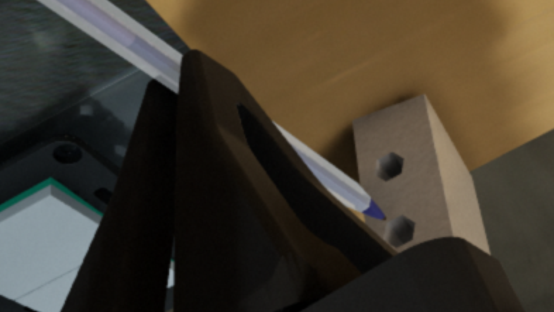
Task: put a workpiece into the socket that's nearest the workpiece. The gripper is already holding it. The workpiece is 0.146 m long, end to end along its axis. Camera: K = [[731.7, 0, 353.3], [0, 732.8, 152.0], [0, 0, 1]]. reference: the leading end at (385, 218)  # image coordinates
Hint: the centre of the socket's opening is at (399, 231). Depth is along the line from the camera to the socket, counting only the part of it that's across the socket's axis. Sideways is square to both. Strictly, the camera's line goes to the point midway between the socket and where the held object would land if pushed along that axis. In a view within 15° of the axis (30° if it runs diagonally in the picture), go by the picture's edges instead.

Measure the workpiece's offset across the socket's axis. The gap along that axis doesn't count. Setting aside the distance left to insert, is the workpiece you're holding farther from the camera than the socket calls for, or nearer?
Nearer
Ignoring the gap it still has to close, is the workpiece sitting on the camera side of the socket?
Yes
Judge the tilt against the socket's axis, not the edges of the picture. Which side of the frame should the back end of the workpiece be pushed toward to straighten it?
Right
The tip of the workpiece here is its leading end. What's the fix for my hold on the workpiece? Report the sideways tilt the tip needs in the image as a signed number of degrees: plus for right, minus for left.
-10°
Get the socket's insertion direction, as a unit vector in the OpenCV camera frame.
[0.40, 0.53, 0.75]
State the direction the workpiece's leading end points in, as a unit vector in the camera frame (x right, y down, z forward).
[0.53, 0.41, 0.74]
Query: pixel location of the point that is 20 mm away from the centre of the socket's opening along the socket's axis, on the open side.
(374, 201)
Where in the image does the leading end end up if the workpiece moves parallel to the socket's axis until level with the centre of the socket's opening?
(403, 241)
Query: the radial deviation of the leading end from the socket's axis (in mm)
4 mm
